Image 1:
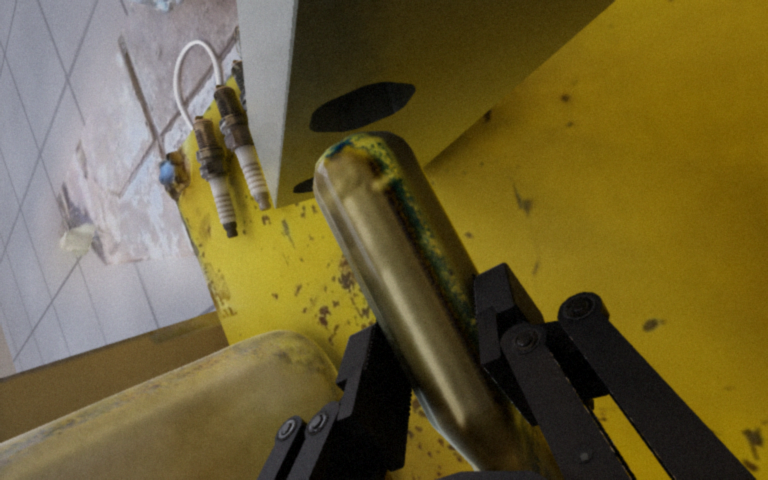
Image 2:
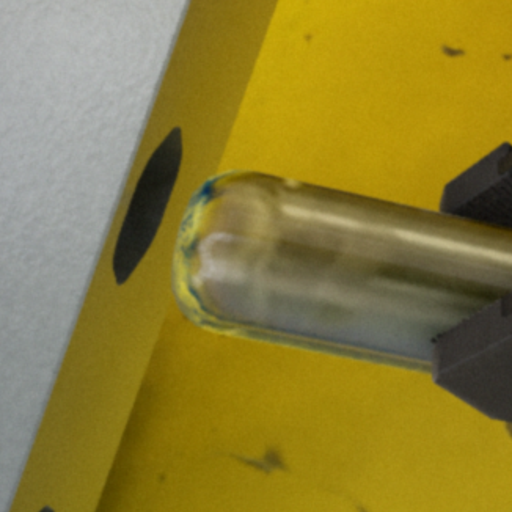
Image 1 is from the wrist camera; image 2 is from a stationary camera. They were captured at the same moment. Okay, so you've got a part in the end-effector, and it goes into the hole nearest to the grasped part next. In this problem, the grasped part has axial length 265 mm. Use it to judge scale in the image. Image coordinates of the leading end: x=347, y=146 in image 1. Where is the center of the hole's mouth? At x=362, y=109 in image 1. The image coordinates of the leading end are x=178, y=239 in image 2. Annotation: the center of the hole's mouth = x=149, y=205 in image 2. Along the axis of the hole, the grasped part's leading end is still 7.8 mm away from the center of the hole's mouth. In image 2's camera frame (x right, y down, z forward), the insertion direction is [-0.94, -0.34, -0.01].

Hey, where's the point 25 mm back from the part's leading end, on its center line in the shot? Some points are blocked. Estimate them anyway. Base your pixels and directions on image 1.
x=391, y=230
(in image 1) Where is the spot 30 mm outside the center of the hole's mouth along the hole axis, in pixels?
x=398, y=218
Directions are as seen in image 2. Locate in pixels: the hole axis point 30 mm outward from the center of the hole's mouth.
x=311, y=264
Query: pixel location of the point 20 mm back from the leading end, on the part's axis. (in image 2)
x=295, y=263
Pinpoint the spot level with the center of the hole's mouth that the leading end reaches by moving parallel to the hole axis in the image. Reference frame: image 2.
x=134, y=223
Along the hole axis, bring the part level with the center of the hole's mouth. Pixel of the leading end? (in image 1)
x=338, y=118
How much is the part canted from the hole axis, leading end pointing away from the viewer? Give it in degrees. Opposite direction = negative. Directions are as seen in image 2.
-5.8
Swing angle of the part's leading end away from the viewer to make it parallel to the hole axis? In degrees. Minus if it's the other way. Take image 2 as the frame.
5.8
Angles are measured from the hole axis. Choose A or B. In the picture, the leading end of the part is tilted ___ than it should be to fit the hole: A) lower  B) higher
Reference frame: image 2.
A
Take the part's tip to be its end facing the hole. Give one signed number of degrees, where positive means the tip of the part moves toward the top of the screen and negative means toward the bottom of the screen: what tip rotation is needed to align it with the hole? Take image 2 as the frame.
8.1
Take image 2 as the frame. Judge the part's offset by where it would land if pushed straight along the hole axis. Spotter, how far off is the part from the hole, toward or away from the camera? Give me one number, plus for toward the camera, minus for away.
+5.5 mm
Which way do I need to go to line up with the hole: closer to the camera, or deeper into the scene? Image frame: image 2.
Deeper into the scene.
